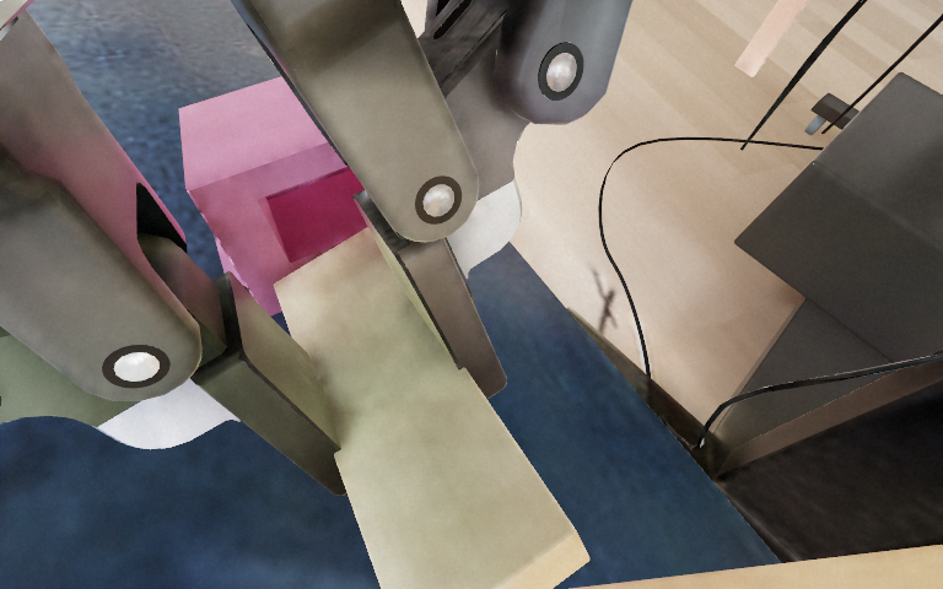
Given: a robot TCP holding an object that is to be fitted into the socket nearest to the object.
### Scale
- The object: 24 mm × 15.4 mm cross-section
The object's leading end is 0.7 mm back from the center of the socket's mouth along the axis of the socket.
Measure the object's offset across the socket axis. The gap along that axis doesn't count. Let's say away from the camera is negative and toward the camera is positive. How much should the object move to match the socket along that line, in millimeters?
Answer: +15 mm
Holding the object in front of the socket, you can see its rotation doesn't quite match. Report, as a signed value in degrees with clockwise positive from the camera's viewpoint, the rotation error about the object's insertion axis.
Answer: -10 degrees
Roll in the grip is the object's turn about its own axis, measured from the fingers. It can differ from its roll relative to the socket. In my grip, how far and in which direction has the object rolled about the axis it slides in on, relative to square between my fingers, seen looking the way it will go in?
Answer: 2° counterclockwise
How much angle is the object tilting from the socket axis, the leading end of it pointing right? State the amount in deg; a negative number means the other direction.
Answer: -1
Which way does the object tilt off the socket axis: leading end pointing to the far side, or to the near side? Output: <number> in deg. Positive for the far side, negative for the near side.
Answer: -3
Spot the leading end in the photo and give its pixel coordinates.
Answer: [338, 277]
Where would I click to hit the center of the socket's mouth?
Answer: [331, 211]
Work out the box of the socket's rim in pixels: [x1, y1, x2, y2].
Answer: [256, 156, 395, 263]
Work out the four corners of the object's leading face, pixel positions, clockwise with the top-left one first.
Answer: [272, 283], [368, 225], [396, 271], [309, 324]
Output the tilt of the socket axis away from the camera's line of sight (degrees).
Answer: 28
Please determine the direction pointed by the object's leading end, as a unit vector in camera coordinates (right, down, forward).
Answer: [-0.47, -0.57, 0.67]
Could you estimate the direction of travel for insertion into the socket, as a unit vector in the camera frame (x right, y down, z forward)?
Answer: [-0.44, -0.55, 0.71]
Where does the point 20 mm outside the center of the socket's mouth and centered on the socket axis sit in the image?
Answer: [357, 258]
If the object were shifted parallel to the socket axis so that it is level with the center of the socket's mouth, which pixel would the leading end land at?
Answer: [337, 275]
